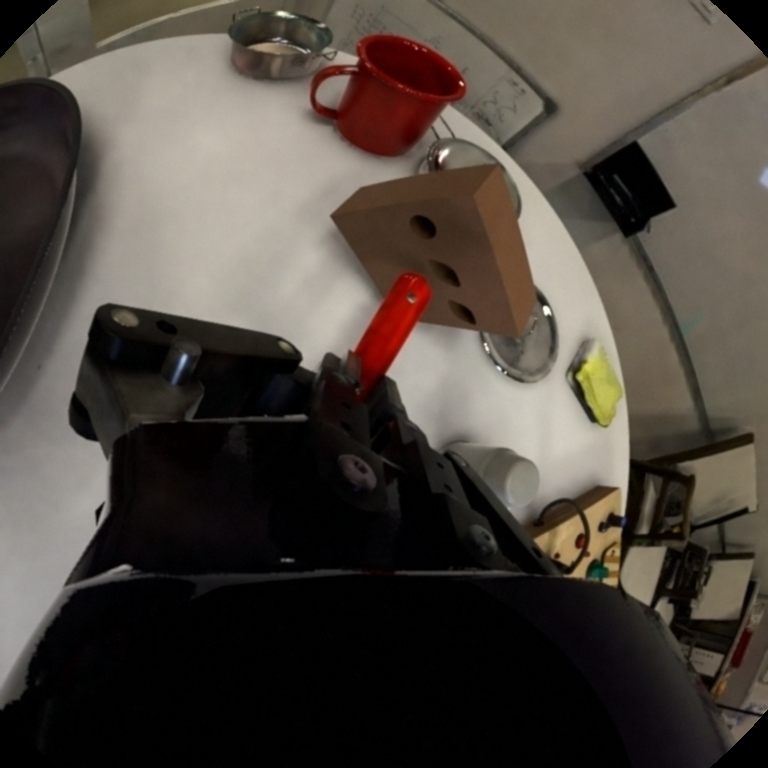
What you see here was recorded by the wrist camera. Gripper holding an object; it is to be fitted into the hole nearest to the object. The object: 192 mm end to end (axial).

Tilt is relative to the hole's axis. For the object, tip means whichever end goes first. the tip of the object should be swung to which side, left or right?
right
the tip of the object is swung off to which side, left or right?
left
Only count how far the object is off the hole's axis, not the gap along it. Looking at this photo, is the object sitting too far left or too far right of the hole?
It's sitting too far left.
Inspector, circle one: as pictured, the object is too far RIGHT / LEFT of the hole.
Left
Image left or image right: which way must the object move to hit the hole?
Image right
